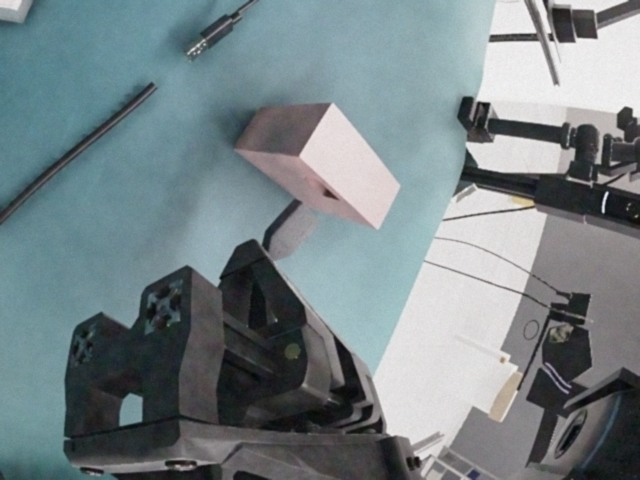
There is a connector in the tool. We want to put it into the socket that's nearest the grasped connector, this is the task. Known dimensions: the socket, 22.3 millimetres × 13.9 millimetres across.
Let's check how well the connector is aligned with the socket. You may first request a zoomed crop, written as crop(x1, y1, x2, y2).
crop(230, 130, 390, 290)
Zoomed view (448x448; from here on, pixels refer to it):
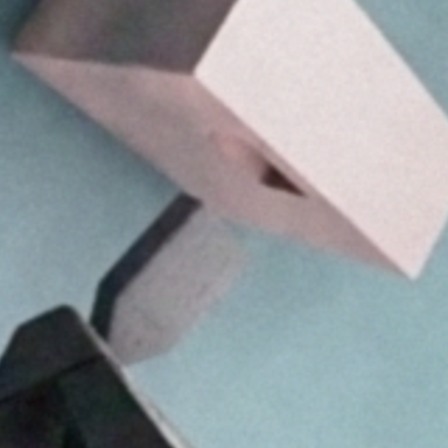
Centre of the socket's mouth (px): [254, 163]
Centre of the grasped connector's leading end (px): [218, 224]
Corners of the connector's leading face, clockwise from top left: [179, 188], [203, 198], [257, 261], [232, 248]
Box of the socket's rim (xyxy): [195, 127, 311, 199]
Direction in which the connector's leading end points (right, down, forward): [0.66, -0.74, 0.14]
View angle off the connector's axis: 79.6°
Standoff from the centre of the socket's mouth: 14 mm
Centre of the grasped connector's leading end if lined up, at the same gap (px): [218, 227]
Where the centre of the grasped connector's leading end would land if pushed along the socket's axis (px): [255, 159]
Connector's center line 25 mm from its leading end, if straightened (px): [152, 343]
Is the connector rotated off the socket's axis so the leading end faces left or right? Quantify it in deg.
Right, 12.8°
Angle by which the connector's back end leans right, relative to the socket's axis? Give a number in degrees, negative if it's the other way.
-12.8
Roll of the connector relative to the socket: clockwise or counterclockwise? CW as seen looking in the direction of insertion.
Counterclockwise
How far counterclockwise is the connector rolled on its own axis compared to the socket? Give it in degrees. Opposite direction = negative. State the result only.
7.3
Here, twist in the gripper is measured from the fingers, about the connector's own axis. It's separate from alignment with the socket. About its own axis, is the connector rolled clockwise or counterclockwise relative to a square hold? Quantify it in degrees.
Counterclockwise, 11.1°
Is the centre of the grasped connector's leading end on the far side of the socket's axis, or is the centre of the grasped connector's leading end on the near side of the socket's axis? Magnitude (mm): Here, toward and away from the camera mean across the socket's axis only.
Near side, 3 mm
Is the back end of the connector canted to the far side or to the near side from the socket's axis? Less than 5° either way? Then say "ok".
ok
